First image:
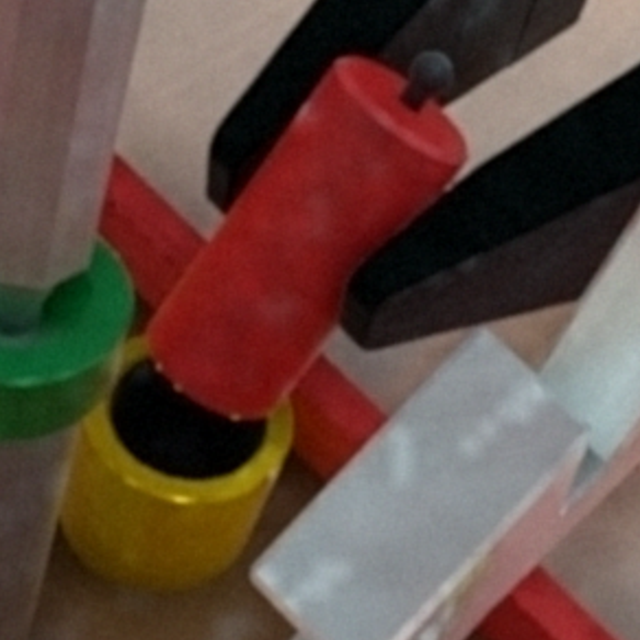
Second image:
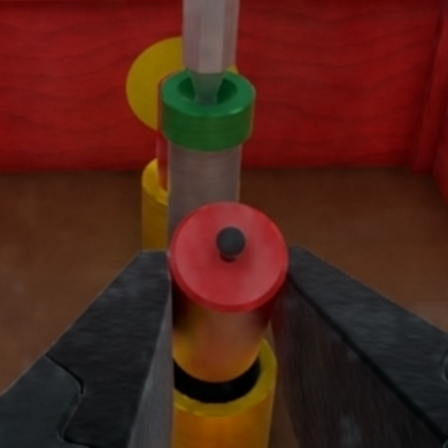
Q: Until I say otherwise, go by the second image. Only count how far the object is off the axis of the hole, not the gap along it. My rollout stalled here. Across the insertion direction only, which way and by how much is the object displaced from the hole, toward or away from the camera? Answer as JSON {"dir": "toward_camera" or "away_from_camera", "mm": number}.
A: {"dir": "toward_camera", "mm": 0.6}

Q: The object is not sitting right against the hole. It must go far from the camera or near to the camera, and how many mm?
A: Far from the camera, by 0.6 mm.

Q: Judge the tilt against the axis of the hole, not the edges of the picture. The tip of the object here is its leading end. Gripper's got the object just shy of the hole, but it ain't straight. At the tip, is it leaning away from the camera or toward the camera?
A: Away

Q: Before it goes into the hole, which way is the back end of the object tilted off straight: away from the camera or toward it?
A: The back end is tilted 26° toward the camera.

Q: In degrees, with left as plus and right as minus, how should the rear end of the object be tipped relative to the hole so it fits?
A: +2°

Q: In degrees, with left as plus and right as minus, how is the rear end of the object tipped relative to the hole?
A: -2°

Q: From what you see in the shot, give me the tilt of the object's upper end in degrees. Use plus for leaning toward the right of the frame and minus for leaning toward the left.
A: 2°
